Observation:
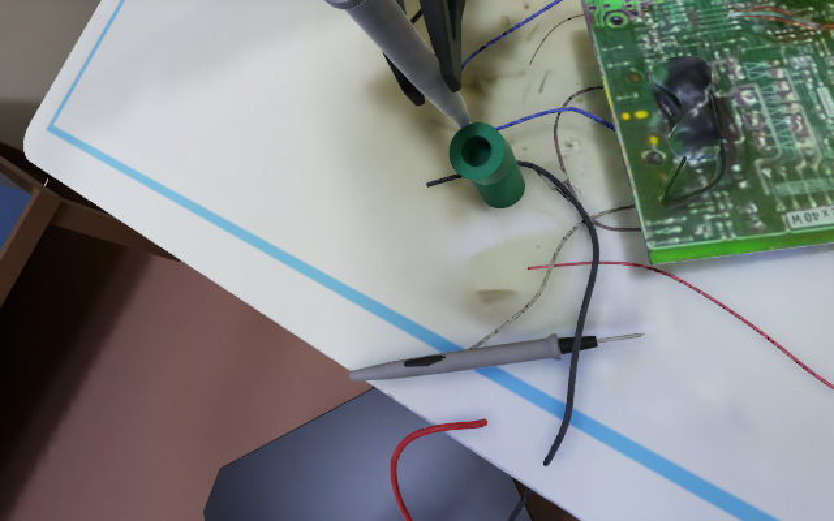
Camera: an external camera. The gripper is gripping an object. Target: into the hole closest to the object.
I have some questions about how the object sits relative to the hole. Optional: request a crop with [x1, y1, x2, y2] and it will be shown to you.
[390, 20, 540, 170]
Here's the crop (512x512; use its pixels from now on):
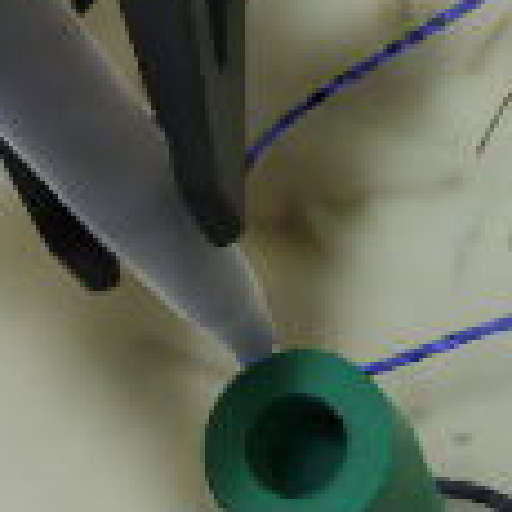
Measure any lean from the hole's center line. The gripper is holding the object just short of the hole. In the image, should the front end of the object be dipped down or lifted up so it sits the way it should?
up
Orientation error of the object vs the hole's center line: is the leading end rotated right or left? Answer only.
left
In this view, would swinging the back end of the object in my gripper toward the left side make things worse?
No
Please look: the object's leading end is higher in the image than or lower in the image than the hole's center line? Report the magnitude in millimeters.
13.4 mm higher
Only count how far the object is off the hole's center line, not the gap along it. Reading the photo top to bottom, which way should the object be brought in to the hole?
Toward the bottom
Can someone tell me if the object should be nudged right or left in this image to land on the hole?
It should be nudged right.
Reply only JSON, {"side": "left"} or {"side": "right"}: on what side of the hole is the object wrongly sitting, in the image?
{"side": "left"}
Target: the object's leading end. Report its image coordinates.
x=255, y=339
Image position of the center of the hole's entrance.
x=295, y=446
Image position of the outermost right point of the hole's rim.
x=347, y=443
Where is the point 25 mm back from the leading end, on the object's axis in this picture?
x=209, y=284
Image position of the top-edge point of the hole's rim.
x=295, y=393
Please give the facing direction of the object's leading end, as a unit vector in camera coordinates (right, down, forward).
[0.31, -0.03, 0.95]
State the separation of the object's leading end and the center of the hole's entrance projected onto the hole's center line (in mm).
6.0
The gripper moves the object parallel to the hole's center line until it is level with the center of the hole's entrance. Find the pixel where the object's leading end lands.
x=265, y=348
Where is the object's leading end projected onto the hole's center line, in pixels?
x=285, y=439
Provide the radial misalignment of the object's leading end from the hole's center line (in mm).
14.0
